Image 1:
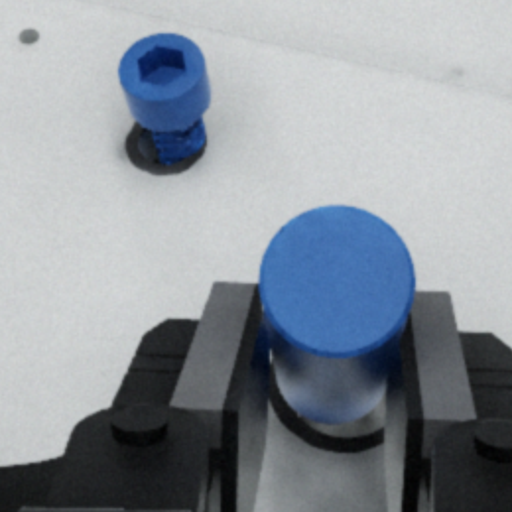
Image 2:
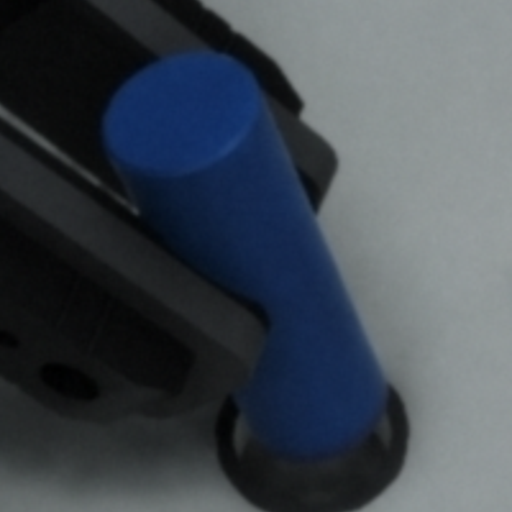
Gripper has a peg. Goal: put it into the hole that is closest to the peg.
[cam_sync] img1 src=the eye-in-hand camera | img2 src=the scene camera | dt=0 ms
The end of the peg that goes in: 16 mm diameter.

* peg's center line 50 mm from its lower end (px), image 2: (180, 110)
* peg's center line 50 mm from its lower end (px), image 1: (334, 279)
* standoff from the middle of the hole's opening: 3.2 mm
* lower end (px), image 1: (332, 367)
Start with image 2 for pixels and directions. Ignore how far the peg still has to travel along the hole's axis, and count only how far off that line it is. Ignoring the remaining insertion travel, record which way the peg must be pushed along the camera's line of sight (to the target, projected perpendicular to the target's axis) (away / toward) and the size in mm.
Toward, 1.8 mm
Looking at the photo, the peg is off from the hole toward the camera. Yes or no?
No
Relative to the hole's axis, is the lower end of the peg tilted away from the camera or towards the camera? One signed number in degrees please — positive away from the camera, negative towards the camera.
-5
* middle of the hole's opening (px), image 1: (346, 378)
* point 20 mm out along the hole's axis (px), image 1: (349, 313)
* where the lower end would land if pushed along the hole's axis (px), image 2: (320, 421)
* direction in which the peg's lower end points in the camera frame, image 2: [0.26, 0.59, 0.76]
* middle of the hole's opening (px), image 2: (312, 435)
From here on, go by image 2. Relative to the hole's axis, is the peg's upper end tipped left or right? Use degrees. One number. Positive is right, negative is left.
-14
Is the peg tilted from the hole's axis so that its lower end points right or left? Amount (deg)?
right, 14°
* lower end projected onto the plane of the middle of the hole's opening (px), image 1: (332, 376)
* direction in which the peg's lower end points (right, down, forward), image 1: [-0.02, 0.31, 0.95]
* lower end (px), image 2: (319, 406)
